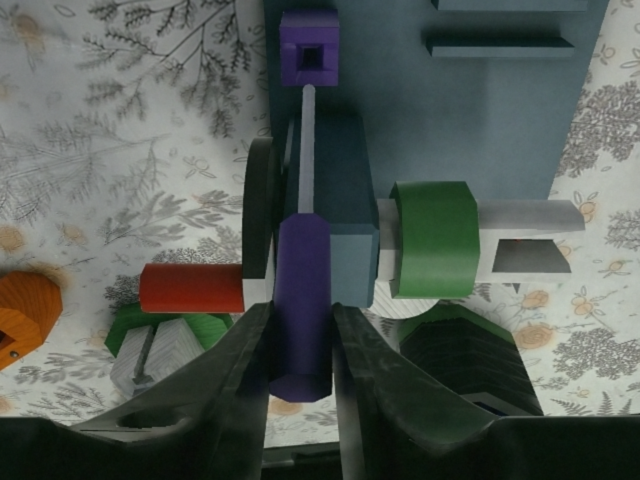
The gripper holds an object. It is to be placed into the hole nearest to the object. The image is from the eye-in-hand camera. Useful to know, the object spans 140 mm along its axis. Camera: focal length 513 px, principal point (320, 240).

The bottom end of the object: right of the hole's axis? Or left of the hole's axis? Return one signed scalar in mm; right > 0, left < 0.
1
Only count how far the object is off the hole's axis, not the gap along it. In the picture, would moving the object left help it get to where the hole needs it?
Yes
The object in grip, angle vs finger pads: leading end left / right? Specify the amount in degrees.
0°
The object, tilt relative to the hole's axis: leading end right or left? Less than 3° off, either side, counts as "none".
none
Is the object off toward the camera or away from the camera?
away from the camera
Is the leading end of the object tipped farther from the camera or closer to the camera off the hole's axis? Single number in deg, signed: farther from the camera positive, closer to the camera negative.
-12
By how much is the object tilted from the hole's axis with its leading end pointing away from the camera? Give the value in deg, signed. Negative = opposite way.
-12
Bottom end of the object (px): (309, 87)
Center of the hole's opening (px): (309, 57)
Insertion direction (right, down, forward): [0.01, -0.59, 0.81]
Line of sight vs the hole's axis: 17°
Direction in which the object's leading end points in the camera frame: [0.00, -0.74, 0.67]
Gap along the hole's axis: 14 mm
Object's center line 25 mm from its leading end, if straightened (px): (307, 109)
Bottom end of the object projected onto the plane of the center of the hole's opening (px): (309, 76)
